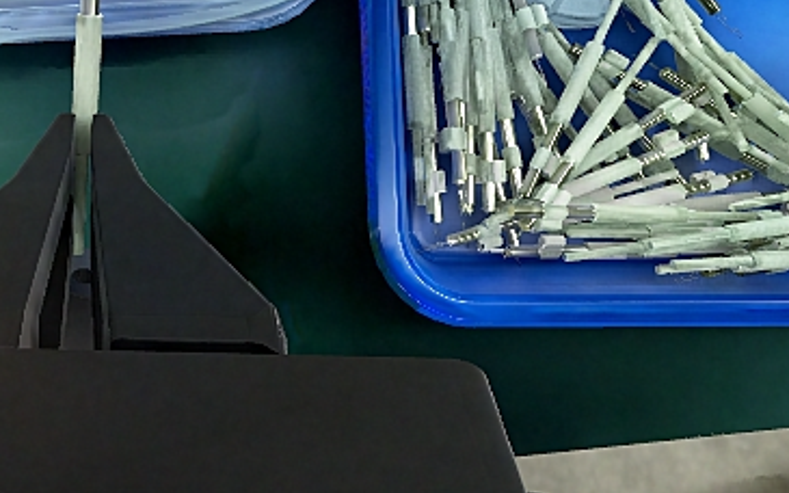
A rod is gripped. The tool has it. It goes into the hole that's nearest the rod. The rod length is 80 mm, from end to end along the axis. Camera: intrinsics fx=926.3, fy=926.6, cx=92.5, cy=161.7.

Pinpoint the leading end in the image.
(77, 253)

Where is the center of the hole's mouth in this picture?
(85, 276)

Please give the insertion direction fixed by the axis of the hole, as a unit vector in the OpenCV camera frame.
[-0.11, 0.90, 0.43]

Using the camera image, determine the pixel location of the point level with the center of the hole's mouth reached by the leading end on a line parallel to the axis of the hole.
(75, 269)

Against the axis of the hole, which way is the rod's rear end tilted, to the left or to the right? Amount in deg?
left, 4°

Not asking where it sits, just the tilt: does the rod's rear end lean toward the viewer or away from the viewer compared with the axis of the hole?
away

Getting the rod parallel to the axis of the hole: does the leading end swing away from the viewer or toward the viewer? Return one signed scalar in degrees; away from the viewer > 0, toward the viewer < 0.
+5

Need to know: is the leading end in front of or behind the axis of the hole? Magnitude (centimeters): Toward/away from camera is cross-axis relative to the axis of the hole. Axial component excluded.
behind, 0.22 cm

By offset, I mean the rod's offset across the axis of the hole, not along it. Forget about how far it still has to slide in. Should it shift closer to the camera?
Yes
